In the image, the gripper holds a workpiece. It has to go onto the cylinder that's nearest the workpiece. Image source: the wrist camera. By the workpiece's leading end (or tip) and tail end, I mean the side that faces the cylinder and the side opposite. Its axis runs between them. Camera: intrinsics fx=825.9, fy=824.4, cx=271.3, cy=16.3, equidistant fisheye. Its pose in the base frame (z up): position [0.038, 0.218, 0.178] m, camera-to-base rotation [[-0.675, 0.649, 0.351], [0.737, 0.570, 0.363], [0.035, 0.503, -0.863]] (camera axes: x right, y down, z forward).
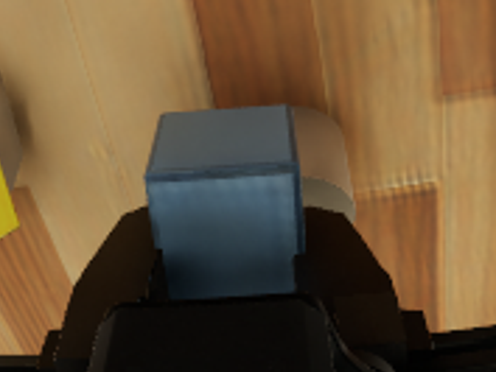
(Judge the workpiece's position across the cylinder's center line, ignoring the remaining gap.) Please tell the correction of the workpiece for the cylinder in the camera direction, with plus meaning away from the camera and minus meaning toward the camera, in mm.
+15.0 mm
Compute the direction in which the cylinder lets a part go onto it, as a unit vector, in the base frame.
[0.00, 0.00, -1.00]
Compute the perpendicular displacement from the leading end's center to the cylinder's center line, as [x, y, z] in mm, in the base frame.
[0.5, 20.9, 0.0]
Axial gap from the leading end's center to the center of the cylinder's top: 17.5 mm
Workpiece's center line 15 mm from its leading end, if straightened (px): [238, 279]
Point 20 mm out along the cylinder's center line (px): [304, 278]
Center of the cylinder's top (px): [299, 219]
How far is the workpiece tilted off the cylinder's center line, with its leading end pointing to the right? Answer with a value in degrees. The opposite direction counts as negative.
0
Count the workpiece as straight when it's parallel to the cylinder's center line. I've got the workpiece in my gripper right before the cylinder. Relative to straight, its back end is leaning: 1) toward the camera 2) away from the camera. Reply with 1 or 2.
1
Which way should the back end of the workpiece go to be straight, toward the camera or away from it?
Away from the camera, by 13°.
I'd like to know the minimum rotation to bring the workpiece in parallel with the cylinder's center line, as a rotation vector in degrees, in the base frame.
[-9, 9, 0]
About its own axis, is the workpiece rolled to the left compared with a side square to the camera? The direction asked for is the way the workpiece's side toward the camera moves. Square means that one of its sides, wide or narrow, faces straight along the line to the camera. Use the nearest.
Yes
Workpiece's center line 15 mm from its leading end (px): [237, 267]
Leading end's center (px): [237, 229]
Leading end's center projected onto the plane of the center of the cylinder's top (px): [237, 177]
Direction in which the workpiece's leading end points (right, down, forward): [-0.03, -0.30, 0.95]
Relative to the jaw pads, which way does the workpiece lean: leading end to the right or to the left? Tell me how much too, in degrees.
0°
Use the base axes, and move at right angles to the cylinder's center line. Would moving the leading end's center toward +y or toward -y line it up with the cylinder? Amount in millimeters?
20.9 mm +y
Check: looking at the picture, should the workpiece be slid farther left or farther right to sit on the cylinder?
Farther right
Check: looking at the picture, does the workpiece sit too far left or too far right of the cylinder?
Too far left
